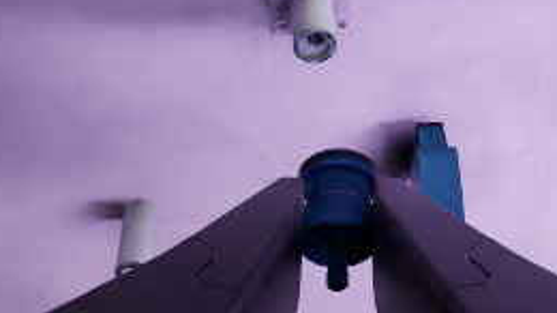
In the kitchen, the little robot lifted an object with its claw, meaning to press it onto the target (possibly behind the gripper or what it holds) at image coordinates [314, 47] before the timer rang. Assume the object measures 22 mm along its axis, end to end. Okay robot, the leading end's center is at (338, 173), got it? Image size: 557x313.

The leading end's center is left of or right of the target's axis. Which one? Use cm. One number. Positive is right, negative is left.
0.24

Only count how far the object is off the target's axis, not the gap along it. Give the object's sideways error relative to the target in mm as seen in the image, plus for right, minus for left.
+2.4 mm

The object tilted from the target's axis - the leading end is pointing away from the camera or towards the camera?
Towards

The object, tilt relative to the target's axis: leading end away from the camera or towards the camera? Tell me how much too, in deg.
3° towards

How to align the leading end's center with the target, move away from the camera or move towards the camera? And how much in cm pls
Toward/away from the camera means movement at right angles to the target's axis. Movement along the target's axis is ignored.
0.65 cm towards

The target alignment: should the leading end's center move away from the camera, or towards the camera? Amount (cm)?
0.65 cm towards

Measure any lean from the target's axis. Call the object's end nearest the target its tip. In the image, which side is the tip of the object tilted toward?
Right

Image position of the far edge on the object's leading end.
(340, 197)

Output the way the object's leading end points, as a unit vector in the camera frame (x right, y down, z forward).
[-0.04, -0.66, 0.75]

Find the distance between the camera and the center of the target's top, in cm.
16.1 cm

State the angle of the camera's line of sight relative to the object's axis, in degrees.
51

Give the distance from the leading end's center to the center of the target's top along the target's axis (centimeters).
2.63

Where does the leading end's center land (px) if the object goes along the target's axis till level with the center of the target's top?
(329, 72)

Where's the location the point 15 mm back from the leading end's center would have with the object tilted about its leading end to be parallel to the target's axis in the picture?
(345, 244)

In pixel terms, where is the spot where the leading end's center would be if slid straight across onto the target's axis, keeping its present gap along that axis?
(322, 148)
